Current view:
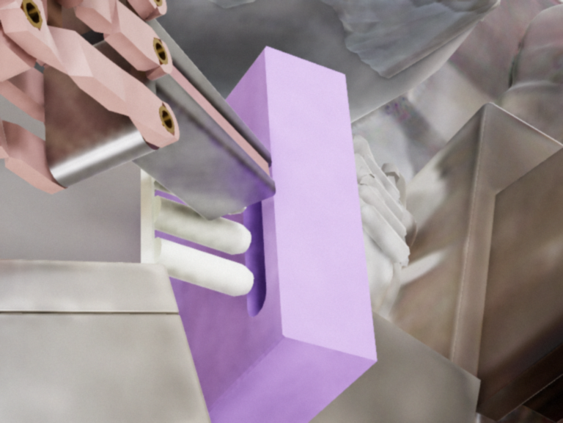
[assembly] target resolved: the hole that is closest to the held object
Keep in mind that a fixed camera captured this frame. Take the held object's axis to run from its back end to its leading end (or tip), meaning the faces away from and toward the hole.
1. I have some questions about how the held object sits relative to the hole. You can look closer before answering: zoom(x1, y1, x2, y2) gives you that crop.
zoom(90, 120, 370, 400)
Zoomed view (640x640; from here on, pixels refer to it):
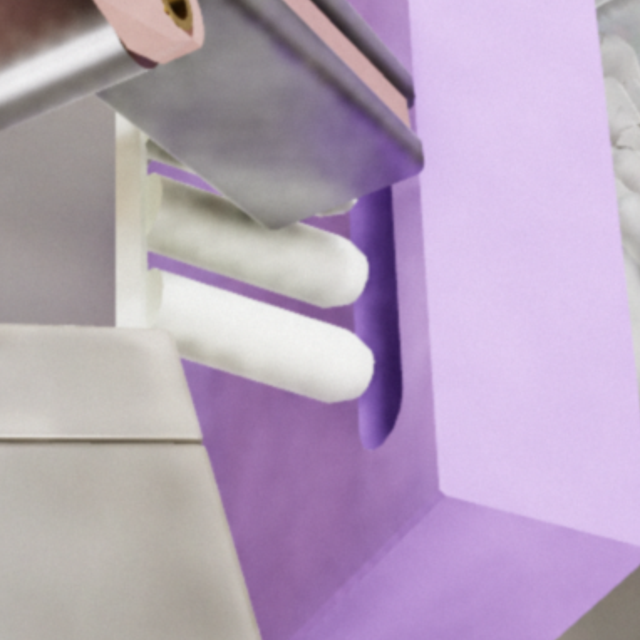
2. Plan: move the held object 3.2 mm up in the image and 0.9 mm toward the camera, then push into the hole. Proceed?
No. That move goes the wrong way. Swing the held object's back end 4.2° away from the camera, pivoting on its leading end. Shift the held object 3.2 mm down in the image and 0.9 mm toward the camera. Then guide it straight in.
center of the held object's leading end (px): (351, 233)
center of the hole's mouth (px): (373, 268)
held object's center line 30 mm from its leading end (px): (127, 157)
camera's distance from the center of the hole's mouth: 36.4 cm
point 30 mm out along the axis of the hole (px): (141, 200)
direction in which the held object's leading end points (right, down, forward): [0.83, 0.29, 0.48]
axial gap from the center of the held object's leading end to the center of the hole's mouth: 3.5 mm
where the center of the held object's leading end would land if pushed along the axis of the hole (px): (378, 241)
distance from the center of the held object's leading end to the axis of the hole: 3.3 mm
